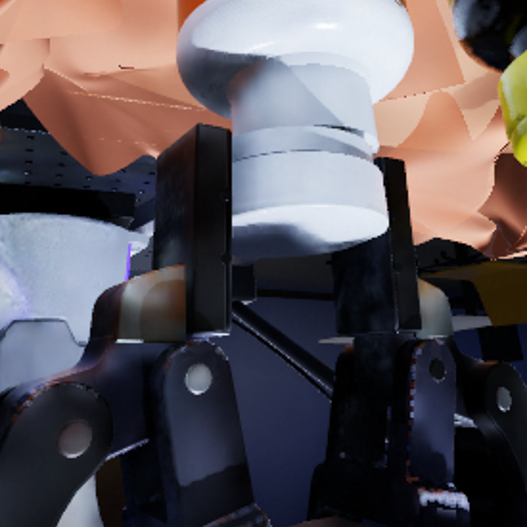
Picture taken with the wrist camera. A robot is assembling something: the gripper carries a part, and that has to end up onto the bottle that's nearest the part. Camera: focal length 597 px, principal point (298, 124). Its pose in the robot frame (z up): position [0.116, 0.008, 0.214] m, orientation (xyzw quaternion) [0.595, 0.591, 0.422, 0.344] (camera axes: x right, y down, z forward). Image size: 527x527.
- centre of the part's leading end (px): (287, 161)

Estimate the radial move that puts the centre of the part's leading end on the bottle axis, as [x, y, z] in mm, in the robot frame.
[1.6, 4.4, 0.0]
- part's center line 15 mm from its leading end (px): (292, 229)
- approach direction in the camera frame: [-0.10, -0.91, 0.41]

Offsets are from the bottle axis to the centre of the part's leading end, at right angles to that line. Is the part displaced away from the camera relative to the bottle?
No

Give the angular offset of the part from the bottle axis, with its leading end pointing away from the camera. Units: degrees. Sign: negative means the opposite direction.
+1
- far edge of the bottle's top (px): (308, 179)
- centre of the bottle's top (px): (306, 155)
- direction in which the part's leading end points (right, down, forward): [-0.08, -0.90, 0.42]
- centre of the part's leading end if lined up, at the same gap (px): (307, 162)

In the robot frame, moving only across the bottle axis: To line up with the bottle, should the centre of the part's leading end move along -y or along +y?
+y
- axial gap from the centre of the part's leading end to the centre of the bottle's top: 1.7 mm

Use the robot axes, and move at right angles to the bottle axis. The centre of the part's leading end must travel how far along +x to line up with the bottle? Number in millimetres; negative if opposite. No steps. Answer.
+1.6

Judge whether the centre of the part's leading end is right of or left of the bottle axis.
left

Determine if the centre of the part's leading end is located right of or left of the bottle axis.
left

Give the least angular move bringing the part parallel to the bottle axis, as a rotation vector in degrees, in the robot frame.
[-1, 1, 0]
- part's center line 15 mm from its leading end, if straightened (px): (294, 229)

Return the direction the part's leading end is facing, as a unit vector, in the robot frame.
[0.01, 0.02, -1.00]
